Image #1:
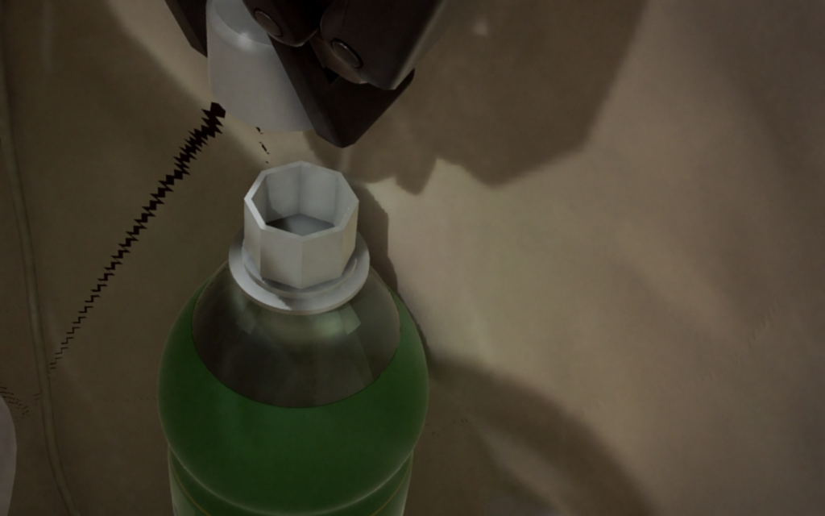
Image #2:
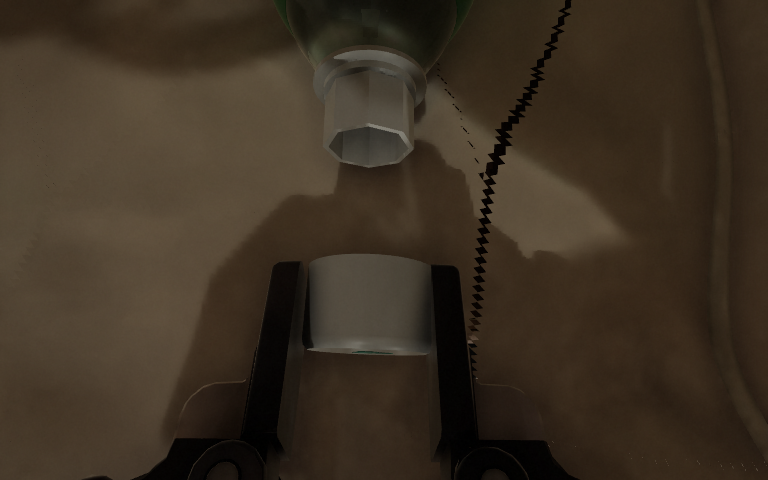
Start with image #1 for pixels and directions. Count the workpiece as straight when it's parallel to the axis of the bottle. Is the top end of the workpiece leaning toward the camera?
Yes
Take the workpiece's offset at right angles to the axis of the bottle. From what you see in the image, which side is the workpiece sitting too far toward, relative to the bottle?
The left
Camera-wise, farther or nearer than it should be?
Nearer
